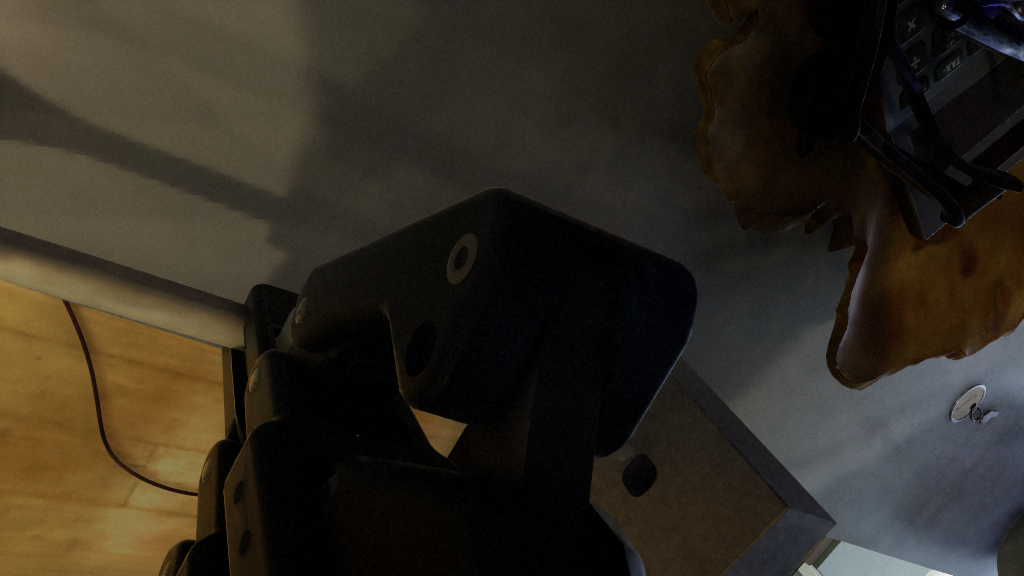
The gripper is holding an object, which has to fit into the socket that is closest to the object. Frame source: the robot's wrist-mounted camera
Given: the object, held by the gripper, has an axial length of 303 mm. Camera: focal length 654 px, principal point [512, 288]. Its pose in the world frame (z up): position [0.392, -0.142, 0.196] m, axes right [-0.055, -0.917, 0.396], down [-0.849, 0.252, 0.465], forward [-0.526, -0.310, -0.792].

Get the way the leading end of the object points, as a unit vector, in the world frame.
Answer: [-0.60, -0.80, 0.07]

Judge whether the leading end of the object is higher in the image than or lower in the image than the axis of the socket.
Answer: higher

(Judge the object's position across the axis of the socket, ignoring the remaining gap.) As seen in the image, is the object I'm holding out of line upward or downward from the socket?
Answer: upward

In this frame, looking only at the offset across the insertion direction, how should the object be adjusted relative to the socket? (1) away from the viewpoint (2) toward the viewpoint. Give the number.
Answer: 1

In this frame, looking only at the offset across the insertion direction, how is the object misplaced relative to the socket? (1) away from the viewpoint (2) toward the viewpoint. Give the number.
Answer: 2

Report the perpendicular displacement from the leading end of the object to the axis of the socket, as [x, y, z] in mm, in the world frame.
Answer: [-6.6, 5.5, 1.4]

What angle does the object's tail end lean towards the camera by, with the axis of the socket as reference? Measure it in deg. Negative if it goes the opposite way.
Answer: -5

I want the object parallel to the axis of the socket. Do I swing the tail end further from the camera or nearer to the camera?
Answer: nearer

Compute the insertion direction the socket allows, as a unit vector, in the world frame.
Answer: [-0.64, -0.77, 0.00]
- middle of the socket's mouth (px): [639, 475]
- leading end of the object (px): [627, 444]
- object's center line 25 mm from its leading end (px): [570, 426]
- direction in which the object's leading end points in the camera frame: [0.79, 0.34, 0.51]
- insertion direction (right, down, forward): [0.74, 0.35, 0.58]
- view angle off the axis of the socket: 39°
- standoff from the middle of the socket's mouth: 13 mm
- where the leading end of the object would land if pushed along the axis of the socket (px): [651, 452]
